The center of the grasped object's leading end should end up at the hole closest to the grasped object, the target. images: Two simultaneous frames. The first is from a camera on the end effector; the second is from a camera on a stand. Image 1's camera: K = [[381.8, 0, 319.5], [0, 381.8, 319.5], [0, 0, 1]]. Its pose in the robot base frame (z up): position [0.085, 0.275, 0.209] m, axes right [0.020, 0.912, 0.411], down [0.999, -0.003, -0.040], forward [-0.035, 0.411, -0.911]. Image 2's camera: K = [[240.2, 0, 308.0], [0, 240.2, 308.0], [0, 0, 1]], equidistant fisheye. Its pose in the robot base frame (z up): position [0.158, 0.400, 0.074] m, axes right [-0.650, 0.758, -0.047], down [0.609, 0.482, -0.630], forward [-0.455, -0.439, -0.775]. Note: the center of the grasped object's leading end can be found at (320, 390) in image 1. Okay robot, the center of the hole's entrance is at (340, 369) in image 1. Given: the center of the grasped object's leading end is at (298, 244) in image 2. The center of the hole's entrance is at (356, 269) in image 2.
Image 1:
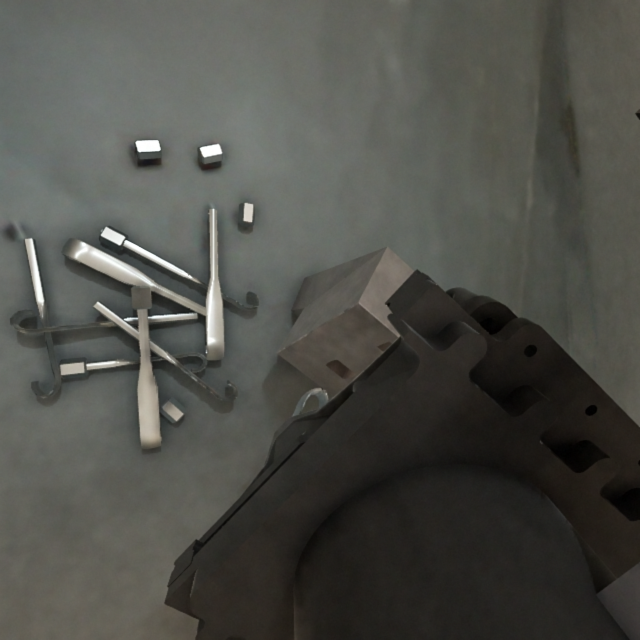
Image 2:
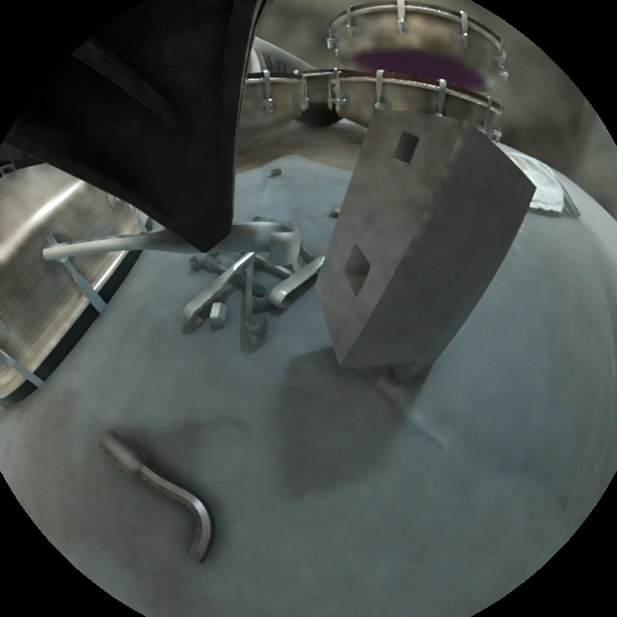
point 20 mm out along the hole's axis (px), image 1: (325, 399)
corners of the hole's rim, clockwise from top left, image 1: (324, 364), (336, 358), (357, 375), (344, 379)
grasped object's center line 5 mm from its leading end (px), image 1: (315, 399)
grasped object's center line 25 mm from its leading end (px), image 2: (218, 243)
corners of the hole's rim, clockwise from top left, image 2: (355, 241), (371, 266), (356, 298), (343, 270)
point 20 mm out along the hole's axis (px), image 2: (297, 262)
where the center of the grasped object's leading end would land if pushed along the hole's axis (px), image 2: (353, 251)
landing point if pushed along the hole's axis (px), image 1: (334, 361)
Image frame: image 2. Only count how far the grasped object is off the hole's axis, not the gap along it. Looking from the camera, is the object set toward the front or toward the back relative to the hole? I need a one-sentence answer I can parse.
It is set toward the back.
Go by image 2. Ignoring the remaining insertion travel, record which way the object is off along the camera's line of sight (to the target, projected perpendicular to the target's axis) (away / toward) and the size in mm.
Away, 3.8 mm
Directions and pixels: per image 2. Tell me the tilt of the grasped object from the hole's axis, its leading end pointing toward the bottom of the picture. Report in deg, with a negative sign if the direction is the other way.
-4
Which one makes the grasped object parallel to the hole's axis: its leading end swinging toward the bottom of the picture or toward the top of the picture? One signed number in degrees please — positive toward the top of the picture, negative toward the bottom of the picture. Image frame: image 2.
-4
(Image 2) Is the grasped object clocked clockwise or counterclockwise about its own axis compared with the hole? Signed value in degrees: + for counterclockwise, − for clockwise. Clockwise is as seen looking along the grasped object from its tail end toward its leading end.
9
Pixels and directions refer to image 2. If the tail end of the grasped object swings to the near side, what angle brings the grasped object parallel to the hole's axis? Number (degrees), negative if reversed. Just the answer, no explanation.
0
